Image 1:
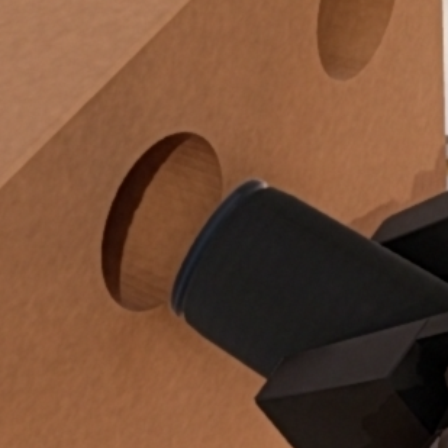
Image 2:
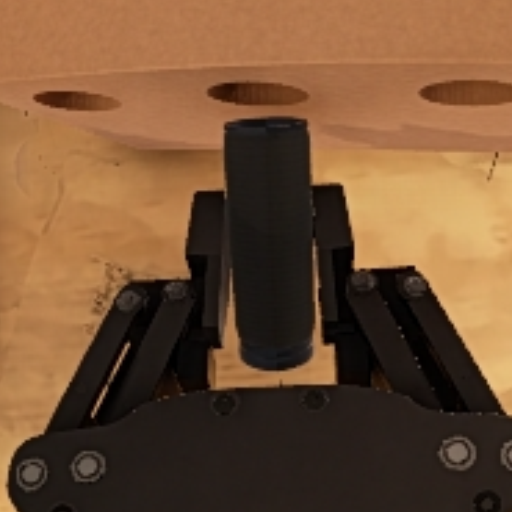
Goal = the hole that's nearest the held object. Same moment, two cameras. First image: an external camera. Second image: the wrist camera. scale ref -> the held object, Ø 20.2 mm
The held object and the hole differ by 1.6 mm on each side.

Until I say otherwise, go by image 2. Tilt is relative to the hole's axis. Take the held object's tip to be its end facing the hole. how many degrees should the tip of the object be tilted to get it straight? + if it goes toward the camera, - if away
-18°
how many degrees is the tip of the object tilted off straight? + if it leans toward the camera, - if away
+18°
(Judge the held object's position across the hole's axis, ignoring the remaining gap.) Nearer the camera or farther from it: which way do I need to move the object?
Nearer the camera.
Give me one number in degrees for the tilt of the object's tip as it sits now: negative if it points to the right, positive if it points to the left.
+5°
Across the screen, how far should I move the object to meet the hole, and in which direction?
2.1 mm to the left
